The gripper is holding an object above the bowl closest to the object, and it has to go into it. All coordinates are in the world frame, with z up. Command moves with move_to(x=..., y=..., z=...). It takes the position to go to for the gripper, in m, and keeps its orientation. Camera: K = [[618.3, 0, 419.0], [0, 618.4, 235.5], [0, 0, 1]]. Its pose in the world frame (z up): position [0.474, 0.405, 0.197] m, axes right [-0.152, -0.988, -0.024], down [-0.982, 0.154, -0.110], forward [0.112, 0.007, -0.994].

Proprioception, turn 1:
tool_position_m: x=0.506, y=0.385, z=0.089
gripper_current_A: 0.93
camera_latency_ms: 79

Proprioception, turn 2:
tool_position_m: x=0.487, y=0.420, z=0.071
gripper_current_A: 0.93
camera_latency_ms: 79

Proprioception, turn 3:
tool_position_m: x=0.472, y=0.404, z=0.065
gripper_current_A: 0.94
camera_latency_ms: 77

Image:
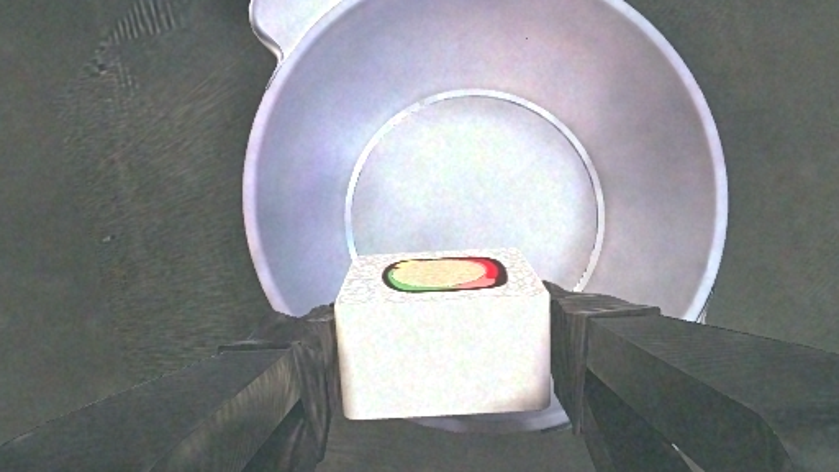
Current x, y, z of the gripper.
x=0.472, y=0.404, z=0.065
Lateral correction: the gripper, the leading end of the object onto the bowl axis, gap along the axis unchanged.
move_to(x=0.497, y=0.389, z=0.065)
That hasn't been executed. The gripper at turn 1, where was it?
x=0.506, y=0.385, z=0.089
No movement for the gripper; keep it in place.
move_to(x=0.472, y=0.404, z=0.065)
